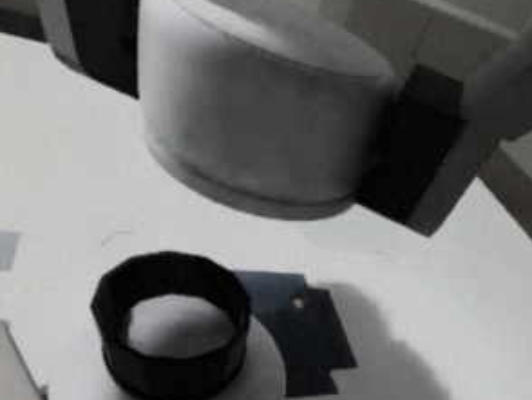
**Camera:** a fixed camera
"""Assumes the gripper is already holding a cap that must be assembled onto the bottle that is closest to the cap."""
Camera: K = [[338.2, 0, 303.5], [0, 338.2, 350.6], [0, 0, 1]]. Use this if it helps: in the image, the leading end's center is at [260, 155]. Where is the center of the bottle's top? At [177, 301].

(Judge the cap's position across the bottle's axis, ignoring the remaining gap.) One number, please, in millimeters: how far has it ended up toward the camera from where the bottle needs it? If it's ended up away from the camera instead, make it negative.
-11.0 mm
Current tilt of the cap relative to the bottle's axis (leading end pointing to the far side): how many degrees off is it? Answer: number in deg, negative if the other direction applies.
0
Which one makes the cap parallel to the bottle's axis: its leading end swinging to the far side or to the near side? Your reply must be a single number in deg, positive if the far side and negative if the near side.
0
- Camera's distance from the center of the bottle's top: 8.4 cm
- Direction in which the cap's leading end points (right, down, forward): [-0.28, 0.57, 0.78]
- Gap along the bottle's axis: 3.09 cm
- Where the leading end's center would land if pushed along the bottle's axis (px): [240, 276]
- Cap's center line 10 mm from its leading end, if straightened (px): [271, 94]
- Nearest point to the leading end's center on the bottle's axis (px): [173, 169]
